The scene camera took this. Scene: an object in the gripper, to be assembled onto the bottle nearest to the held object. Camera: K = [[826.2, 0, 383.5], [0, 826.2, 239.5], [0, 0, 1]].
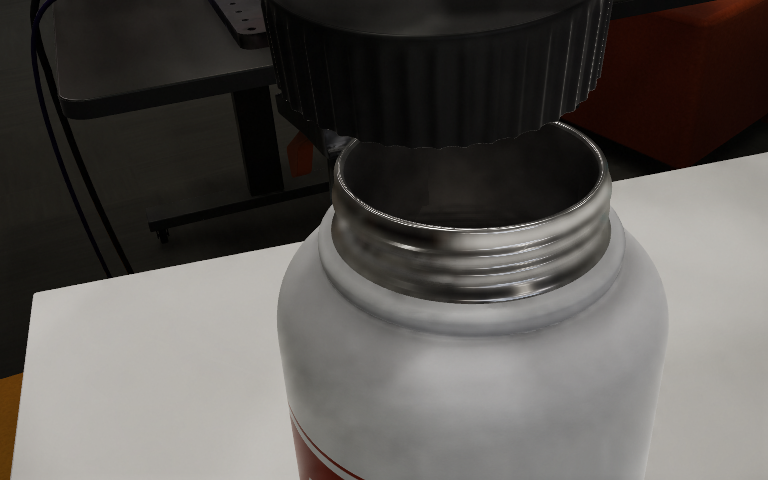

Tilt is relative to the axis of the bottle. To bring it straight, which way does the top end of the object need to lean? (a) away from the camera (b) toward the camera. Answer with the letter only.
a
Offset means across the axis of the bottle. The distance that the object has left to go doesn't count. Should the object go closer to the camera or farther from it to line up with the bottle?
Closer
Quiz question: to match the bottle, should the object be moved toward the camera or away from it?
Toward it
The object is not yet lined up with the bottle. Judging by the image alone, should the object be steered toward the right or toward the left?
Toward the right
